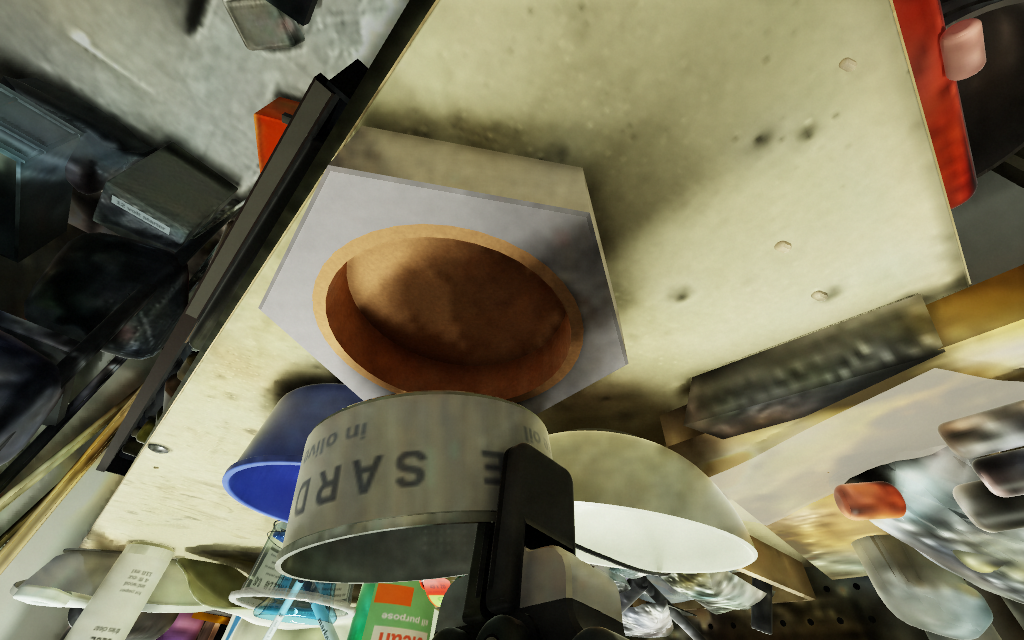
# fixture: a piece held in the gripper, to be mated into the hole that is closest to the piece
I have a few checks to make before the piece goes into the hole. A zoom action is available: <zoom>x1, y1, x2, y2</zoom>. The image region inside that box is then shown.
<zoom>240, 140, 740, 640</zoom>
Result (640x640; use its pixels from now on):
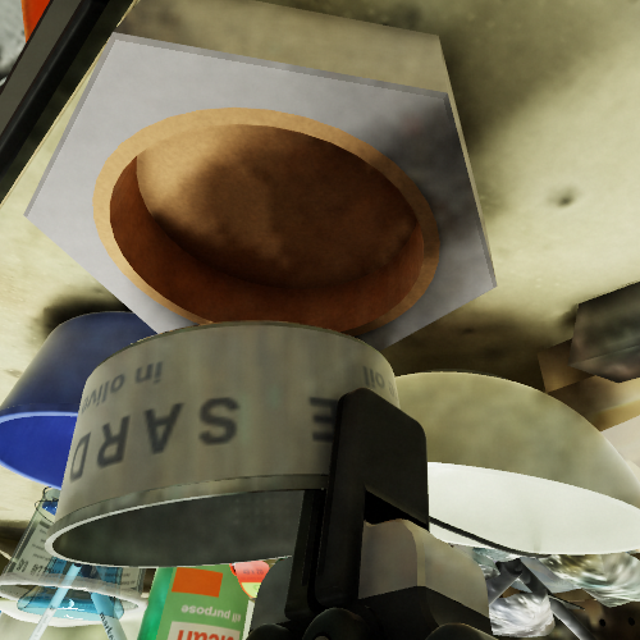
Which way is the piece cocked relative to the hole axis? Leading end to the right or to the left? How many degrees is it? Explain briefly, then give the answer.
Leading end at (248, 391)
30 mm back along its center line: (246, 512)
If it were straight, that would be at (223, 510)
The difference has a component of 22.5 px to the right
At about 4.22 px/mm, that's 22.5 / 4.22 = 5.3 mm
Its tail end leans asin(5.3 / 30) = 10° that way, so its leading end points to the left
=> Left, 10°
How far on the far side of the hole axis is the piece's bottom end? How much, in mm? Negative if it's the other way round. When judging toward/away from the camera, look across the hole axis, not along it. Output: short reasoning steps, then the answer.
Leading end at (248, 391), hole at (269, 253)
Gap along the axis ≈ 25.7 mm
Pushed straight in, it lands at (264, 314)
Its miss has a component of 60.4 px further from the camera
Scale that way ≈ 2.04 px/mm
Offset = 60.4 / 2.04 = 29.6 mm
=> +29.6
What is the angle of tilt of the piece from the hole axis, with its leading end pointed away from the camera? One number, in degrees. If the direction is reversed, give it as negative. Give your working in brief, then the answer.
If it were straight, the piece would be seen about 65° from end-on
It's seen about 68° from end-on
Its tail end leans 68 - 65 = 3° further from the camera, so its leading end points nearer to the camera
=> -3
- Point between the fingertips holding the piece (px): (370, 417)
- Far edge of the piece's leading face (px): (236, 439)
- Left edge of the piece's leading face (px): (89, 393)
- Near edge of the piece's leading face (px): (266, 317)
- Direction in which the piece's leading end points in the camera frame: [-0.11, -0.77, 0.63]
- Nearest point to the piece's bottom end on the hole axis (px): (251, 335)
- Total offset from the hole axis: 29.7 mm
